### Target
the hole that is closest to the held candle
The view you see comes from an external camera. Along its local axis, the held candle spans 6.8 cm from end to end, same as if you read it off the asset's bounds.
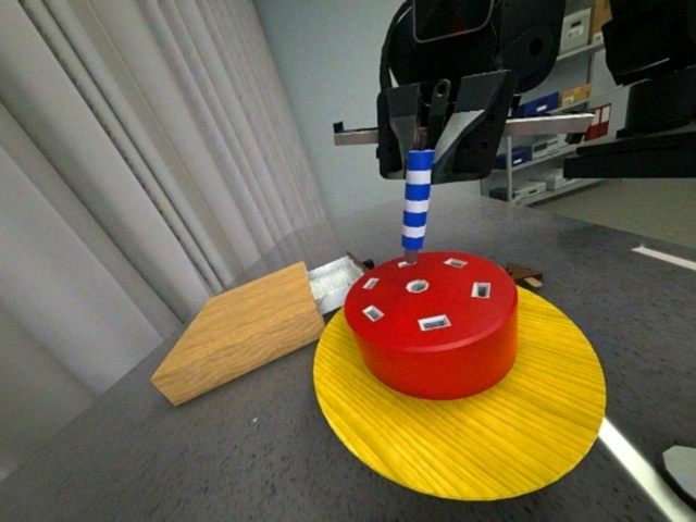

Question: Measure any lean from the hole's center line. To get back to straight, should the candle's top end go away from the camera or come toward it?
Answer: Away
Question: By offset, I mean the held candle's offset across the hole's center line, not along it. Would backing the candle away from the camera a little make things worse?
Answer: No
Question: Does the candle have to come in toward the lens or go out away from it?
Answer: out
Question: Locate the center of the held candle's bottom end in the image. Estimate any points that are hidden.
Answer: [410, 261]
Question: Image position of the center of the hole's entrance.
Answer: [417, 285]
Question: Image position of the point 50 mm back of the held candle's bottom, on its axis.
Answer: [419, 175]
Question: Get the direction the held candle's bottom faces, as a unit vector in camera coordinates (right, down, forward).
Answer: [0.06, 0.86, 0.50]
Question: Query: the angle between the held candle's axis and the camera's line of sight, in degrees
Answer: 60°
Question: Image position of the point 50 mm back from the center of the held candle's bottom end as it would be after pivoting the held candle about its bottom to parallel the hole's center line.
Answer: [392, 179]
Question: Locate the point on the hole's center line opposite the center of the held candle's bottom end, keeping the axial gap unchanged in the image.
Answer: [411, 259]
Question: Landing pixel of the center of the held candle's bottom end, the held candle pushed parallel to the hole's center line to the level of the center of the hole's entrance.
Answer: [416, 288]
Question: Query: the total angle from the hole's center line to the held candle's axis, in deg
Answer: 16°
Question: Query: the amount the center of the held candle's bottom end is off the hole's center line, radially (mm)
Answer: 2.7 mm
